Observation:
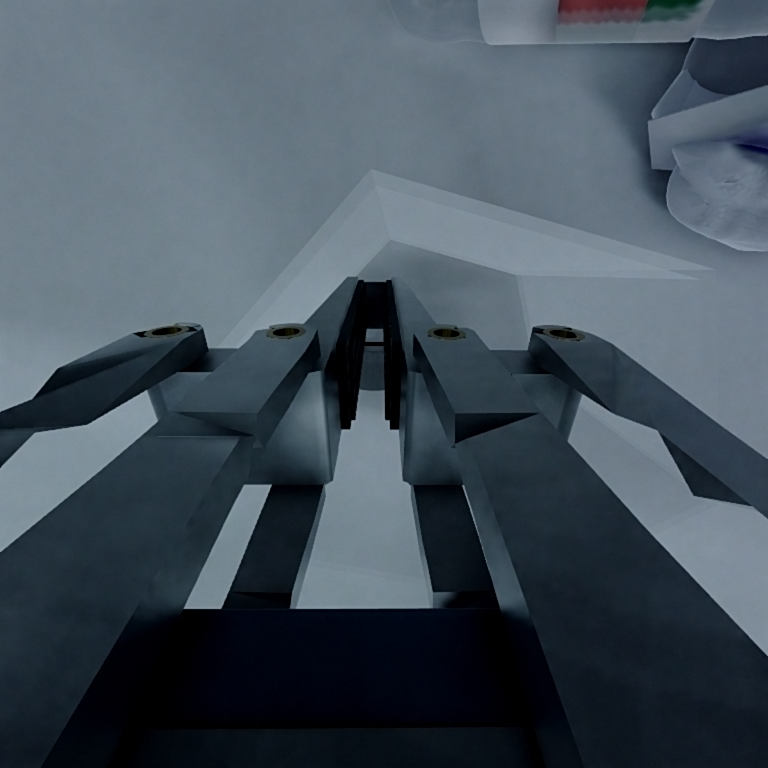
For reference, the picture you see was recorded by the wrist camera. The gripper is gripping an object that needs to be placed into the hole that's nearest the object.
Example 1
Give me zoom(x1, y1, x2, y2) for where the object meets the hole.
zoom(310, 250, 430, 370)
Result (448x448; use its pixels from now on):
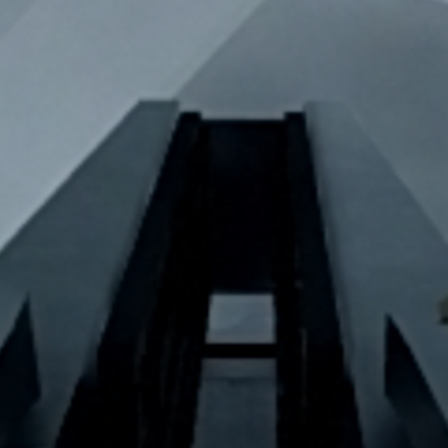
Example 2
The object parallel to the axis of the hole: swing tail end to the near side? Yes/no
Yes
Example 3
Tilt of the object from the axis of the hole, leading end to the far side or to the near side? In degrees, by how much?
11° to the near side
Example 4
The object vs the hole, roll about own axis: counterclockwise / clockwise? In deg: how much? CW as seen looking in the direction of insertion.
2° counterclockwise
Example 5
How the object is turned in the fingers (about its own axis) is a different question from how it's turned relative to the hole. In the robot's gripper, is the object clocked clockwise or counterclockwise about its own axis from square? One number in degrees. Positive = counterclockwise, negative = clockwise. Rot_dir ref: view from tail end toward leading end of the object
0
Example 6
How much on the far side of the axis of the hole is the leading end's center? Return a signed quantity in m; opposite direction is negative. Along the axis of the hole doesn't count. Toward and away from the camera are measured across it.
-0.003
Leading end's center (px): [243, 294]
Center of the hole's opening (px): [244, 350]
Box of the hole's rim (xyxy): [176, 343, 310, 358]
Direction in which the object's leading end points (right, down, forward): [0.00, 0.99, 0.14]
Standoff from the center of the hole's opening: 0.007 m
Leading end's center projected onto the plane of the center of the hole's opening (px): [244, 356]
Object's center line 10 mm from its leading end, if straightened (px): [242, 203]
